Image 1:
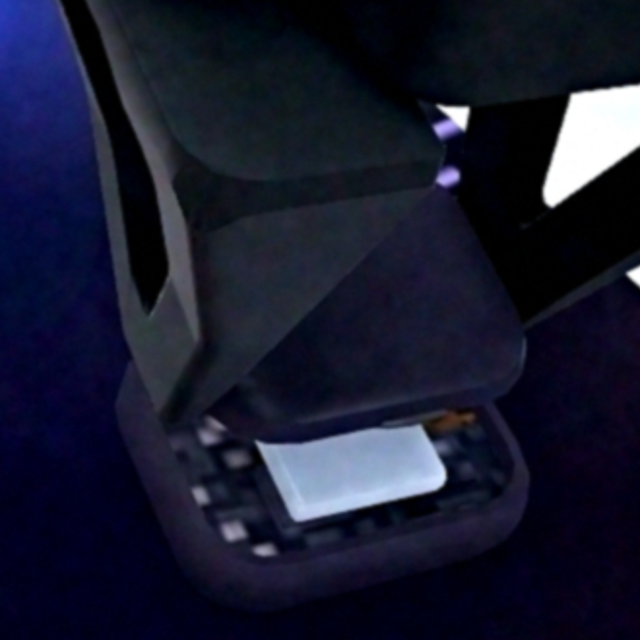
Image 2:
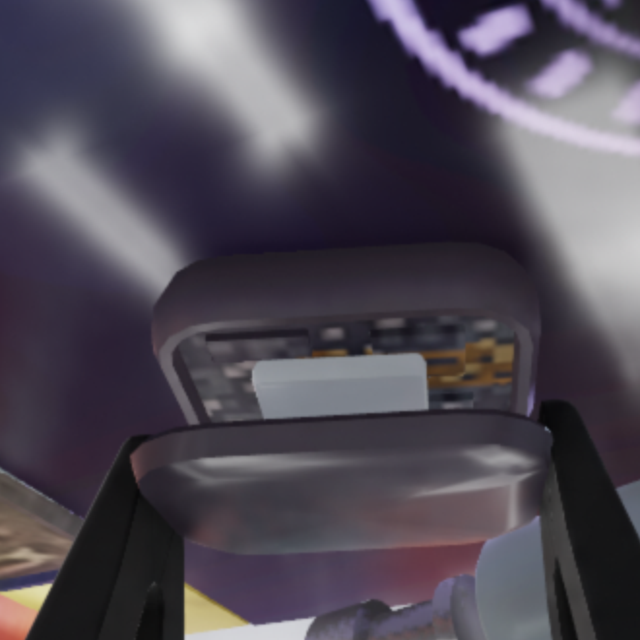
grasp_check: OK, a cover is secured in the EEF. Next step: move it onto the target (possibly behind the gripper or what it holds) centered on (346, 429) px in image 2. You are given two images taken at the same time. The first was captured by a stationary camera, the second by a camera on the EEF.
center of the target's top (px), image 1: (336, 411)
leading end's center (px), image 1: (332, 301)
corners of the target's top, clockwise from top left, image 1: (221, 350), (370, 323), (454, 474), (297, 510)
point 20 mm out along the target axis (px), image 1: (373, 297)
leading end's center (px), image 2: (349, 474)
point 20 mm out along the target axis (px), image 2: (346, 595)
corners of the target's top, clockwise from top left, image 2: (248, 383), (428, 375), (431, 468), (278, 475)
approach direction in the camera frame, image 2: [-0.01, -0.78, 0.62]
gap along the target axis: 9.8 mm
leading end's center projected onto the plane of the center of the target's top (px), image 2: (349, 394)
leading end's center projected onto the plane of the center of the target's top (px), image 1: (315, 356)
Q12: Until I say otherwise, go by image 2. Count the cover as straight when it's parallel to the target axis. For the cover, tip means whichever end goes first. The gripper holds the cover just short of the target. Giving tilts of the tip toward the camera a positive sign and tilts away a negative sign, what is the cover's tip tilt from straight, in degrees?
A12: +6.3°
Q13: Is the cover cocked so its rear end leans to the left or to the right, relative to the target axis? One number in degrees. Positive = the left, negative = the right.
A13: -1.2
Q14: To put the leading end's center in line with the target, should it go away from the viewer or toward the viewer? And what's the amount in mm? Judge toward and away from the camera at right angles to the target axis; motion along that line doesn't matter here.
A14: 8.7 mm away
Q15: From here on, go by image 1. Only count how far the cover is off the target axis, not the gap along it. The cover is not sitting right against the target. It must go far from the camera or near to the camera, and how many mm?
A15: Near to the camera, by 7.6 mm.
